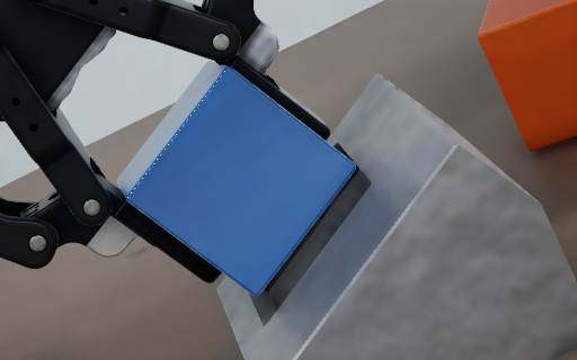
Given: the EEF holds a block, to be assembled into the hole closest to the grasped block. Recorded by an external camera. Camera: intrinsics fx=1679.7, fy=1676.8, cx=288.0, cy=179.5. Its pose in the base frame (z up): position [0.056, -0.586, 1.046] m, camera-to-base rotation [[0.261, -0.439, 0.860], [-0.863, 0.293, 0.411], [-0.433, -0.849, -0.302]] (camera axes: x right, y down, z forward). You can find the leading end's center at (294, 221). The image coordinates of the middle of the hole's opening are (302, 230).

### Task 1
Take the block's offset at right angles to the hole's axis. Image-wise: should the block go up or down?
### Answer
Down

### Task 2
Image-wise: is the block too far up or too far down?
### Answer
Too far up

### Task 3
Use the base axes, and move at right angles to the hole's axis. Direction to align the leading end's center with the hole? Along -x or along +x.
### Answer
-x

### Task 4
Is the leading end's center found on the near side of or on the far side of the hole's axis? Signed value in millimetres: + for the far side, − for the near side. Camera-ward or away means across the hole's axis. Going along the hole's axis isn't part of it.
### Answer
1

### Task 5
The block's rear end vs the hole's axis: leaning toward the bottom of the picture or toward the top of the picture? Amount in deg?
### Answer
Up, 2.9°

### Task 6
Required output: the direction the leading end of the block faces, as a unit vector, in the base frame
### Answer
[0.10, -0.42, -0.90]

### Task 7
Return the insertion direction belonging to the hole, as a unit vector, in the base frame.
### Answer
[0.21, -0.41, -0.89]

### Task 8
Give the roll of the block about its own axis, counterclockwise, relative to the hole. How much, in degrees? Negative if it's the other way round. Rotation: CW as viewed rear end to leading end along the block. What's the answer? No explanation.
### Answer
6.4

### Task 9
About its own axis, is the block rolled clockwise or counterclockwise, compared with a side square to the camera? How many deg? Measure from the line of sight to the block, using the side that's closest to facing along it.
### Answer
Clockwise, 0.4°

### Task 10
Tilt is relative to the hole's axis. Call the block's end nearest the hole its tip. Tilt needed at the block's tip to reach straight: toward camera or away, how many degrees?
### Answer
Away, 5.1°

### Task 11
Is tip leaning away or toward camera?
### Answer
toward

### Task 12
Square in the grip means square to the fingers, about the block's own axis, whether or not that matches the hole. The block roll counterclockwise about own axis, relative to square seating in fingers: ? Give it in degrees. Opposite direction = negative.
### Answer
6.0
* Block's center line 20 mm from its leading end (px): (244, 183)
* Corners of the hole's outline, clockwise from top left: (337, 141), (372, 183), (264, 327), (239, 272)
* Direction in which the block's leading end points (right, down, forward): [0.78, 0.60, 0.19]
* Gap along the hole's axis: 3 mm
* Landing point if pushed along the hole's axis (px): (303, 227)
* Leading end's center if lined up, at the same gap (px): (293, 224)
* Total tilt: 5.9°
